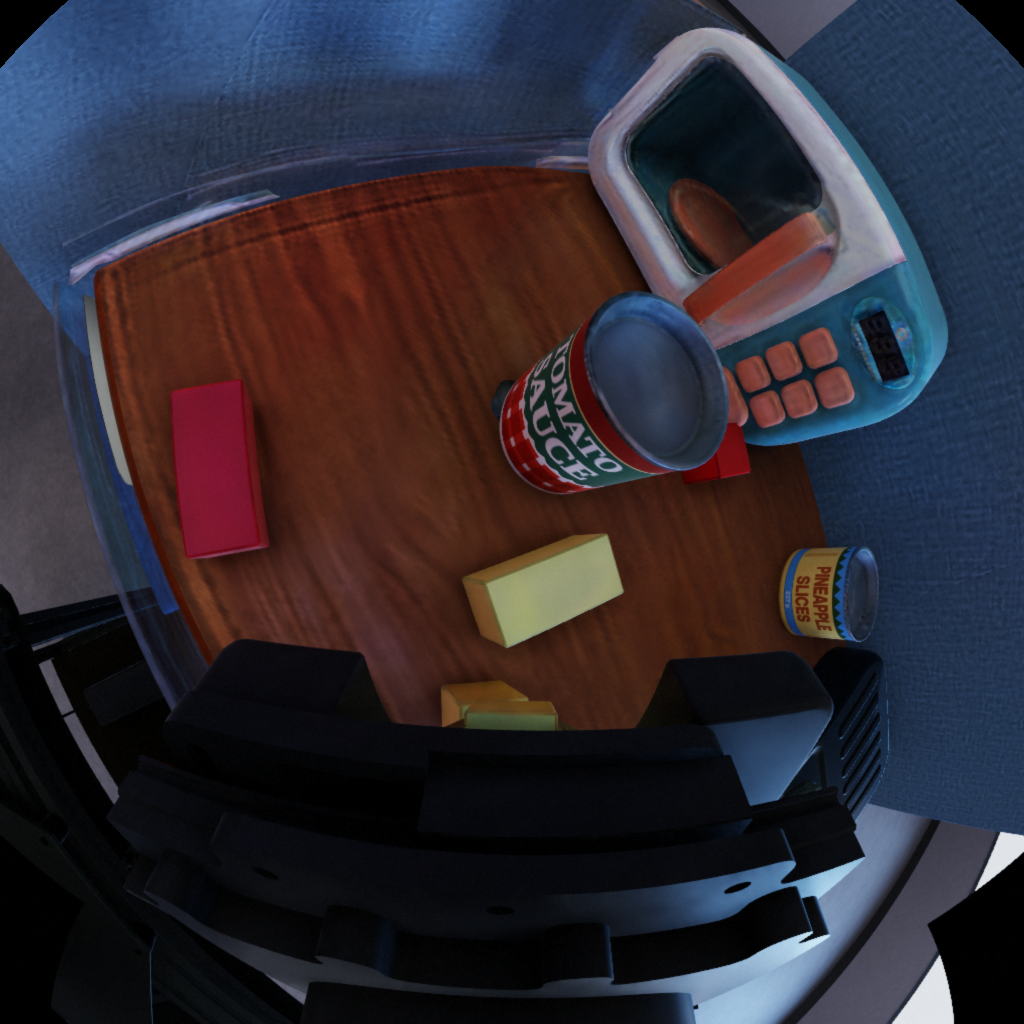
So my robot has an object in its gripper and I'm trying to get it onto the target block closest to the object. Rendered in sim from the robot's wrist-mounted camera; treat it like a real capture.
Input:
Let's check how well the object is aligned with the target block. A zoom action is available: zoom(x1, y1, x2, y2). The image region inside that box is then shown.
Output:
zoom(420, 670, 570, 820)
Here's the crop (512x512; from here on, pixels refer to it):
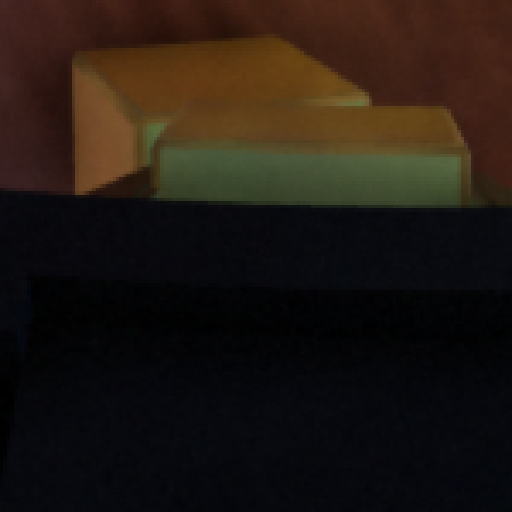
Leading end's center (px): (314, 236)
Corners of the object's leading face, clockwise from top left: (182, 97), (451, 102), (444, 366), (178, 360)
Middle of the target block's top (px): (258, 219)
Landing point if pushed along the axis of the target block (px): (259, 187)
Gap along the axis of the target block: 16.3 mm
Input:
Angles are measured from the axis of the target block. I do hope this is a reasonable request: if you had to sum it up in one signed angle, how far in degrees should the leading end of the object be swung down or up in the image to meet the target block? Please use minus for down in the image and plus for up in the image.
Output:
+10°
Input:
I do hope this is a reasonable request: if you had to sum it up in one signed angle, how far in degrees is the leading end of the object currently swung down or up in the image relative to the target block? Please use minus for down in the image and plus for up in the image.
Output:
-10°
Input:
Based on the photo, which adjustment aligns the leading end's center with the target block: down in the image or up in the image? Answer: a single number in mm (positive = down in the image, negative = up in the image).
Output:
4.1
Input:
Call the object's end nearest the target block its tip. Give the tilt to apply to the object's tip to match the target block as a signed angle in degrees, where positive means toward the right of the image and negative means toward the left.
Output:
-23°
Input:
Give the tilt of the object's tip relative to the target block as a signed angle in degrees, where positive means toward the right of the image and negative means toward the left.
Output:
+23°
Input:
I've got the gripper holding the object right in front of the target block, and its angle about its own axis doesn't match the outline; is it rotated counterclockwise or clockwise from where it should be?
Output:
It's rotated 3° clockwise from where it should be.
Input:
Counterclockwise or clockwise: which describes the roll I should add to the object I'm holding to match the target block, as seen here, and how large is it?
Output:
Counterclockwise, 3°.
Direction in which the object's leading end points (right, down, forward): [0.00, 0.26, 0.97]
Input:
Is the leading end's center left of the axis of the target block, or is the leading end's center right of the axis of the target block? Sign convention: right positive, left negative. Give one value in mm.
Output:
0.2
